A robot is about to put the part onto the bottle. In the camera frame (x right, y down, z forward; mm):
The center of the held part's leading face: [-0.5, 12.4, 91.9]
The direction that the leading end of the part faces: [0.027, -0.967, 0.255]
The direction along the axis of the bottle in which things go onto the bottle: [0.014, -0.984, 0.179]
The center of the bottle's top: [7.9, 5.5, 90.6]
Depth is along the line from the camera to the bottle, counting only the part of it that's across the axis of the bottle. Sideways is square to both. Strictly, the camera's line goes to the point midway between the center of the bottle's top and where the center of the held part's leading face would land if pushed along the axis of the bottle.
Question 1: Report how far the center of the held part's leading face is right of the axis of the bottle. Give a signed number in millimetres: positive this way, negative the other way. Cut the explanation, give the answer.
-8.4
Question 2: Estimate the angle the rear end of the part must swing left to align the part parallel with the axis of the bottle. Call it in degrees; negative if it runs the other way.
-1
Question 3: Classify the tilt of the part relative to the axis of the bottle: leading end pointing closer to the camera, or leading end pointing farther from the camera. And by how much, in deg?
Farther, 4°
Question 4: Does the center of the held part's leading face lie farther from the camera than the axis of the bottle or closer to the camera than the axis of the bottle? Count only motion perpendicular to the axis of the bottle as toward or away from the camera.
Farther
